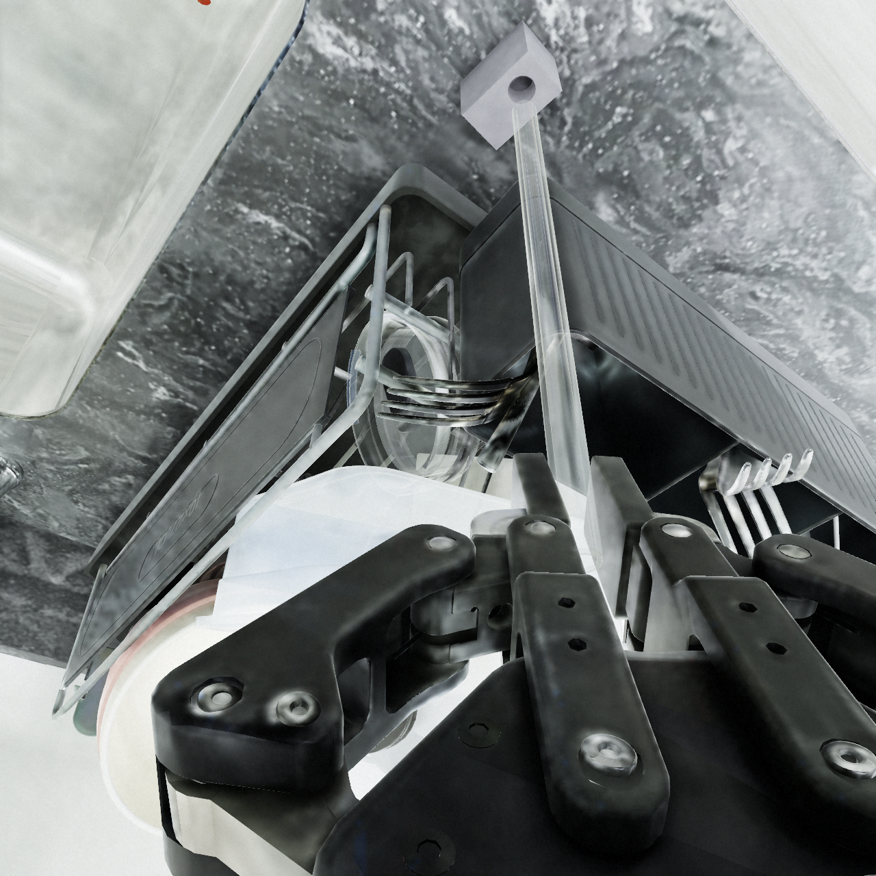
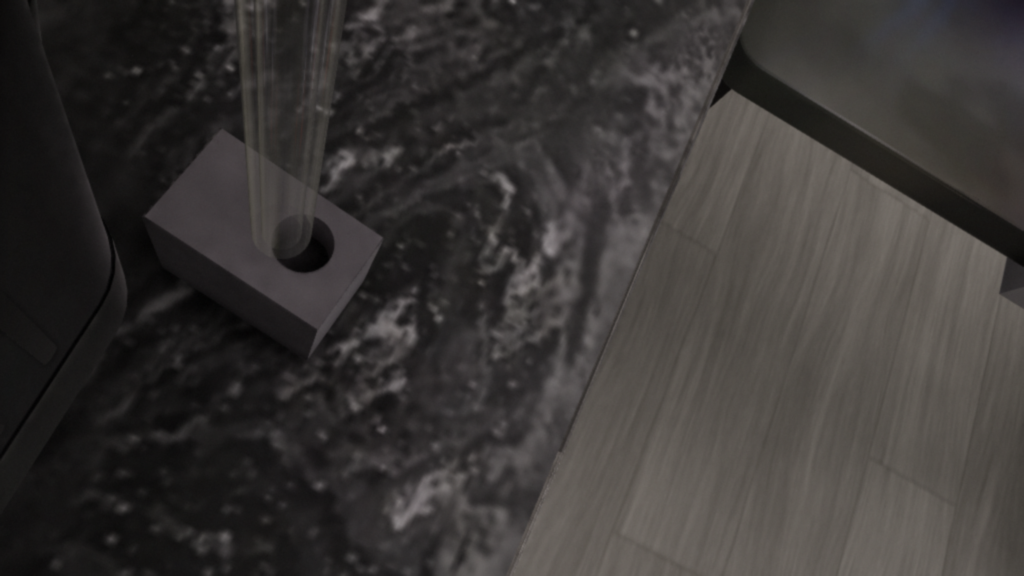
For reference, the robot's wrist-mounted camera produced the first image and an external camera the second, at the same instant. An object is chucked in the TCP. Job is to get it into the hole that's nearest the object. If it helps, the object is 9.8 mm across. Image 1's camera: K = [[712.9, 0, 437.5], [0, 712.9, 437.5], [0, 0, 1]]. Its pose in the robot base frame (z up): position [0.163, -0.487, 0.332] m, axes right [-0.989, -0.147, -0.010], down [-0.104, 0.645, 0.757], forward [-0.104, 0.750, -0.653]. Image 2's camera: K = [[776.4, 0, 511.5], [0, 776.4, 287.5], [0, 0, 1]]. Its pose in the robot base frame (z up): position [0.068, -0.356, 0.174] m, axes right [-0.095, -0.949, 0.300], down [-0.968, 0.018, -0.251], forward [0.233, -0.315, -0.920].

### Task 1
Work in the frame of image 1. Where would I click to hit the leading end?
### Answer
(523, 112)
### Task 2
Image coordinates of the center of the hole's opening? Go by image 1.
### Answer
(521, 90)
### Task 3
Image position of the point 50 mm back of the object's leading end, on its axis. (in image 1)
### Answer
(532, 177)
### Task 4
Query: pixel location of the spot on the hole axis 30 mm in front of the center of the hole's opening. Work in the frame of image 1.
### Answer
(527, 124)
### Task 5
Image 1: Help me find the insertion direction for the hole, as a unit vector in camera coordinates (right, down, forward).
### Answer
[0.01, -0.76, 0.65]
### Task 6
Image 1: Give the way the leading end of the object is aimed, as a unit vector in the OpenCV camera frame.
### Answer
[0.02, -0.77, 0.64]
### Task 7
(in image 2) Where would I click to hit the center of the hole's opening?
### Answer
(303, 243)
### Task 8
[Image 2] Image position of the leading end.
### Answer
(281, 231)
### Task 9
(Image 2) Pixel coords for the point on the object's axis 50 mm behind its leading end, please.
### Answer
(287, 85)
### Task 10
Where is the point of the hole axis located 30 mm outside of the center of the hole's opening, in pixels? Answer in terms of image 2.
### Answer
(313, 182)
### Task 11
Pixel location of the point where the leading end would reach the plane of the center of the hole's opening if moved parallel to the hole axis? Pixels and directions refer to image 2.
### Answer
(280, 249)
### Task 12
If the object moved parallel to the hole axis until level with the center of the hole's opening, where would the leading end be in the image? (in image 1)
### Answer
(522, 100)
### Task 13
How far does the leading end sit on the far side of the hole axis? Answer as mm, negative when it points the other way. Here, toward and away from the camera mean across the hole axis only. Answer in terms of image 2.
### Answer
-1.8
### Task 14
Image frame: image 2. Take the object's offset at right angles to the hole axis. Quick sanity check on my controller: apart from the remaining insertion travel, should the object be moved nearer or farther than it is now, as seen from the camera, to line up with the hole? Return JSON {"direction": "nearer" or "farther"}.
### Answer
{"direction": "farther"}
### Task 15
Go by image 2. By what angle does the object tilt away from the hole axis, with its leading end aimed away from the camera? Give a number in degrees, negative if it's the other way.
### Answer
-0.2
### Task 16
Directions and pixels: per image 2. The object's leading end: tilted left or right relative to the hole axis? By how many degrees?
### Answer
right, 0.8°
